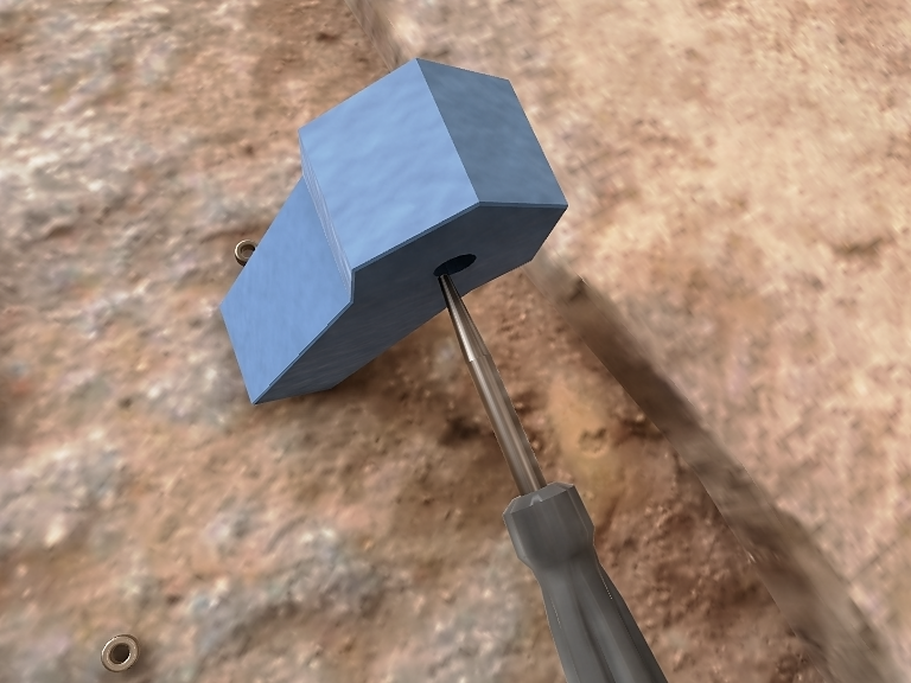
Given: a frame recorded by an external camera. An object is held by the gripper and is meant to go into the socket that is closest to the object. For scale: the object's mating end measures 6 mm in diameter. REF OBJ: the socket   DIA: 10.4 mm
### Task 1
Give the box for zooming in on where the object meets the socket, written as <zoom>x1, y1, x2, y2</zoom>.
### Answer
<zoom>360, 180, 570, 390</zoom>
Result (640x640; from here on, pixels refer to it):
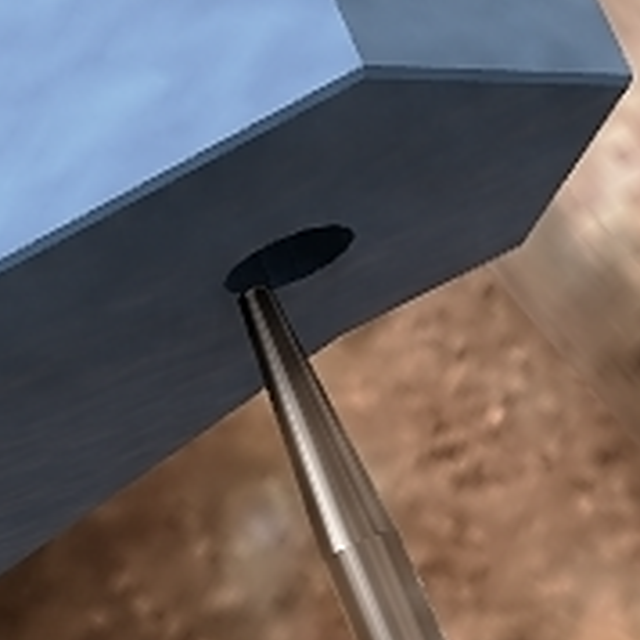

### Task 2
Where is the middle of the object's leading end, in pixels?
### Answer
(252, 291)

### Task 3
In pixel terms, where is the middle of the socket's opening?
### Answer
(289, 260)

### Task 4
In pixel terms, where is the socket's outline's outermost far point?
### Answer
(297, 281)

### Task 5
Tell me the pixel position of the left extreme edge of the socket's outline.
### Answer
(224, 288)

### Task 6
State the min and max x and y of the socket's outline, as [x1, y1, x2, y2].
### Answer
[224, 224, 353, 294]

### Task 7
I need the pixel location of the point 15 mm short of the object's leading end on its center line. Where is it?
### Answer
(330, 474)

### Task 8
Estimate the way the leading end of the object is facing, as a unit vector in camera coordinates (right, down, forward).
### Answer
[-0.38, -0.90, 0.20]

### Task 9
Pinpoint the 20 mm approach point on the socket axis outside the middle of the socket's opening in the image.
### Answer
(393, 508)

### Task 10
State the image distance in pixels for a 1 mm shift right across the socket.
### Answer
13.6

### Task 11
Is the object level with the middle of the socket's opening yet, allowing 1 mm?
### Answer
yes

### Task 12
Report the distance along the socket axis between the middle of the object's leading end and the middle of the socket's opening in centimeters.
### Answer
0.06 cm

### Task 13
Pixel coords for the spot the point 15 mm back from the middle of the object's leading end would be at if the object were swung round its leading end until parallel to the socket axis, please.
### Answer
(328, 474)

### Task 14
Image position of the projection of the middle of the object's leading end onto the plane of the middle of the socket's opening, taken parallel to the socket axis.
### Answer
(249, 284)

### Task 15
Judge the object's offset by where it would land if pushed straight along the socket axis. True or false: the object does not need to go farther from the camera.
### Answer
True

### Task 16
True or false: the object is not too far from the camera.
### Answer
False

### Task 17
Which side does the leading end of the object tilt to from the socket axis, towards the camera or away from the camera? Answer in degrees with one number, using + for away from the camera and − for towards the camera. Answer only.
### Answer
-1

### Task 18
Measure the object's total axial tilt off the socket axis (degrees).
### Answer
1
